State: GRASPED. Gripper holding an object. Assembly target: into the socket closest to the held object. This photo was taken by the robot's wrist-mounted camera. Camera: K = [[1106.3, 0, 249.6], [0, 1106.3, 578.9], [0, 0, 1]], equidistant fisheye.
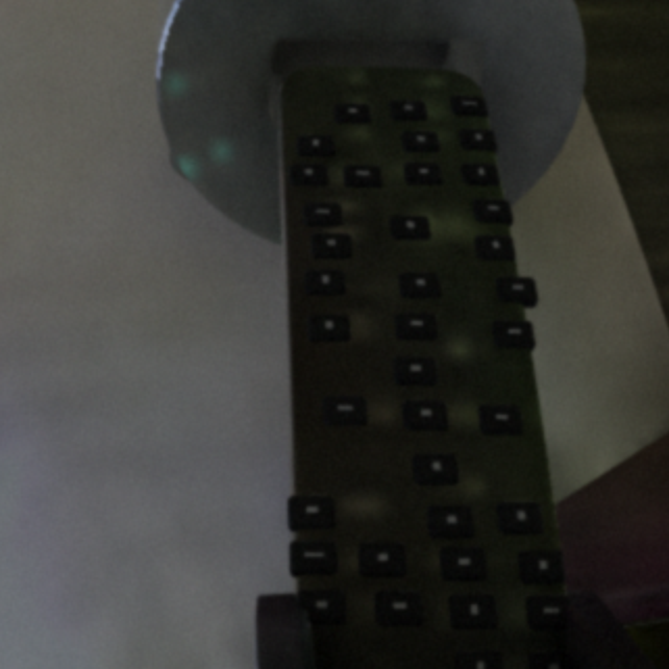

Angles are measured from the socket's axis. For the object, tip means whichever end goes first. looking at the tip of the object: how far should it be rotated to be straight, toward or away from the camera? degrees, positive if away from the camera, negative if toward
+14°
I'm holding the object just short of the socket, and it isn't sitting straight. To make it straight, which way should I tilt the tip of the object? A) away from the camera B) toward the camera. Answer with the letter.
A
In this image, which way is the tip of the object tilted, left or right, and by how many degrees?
Right, 8 degrees
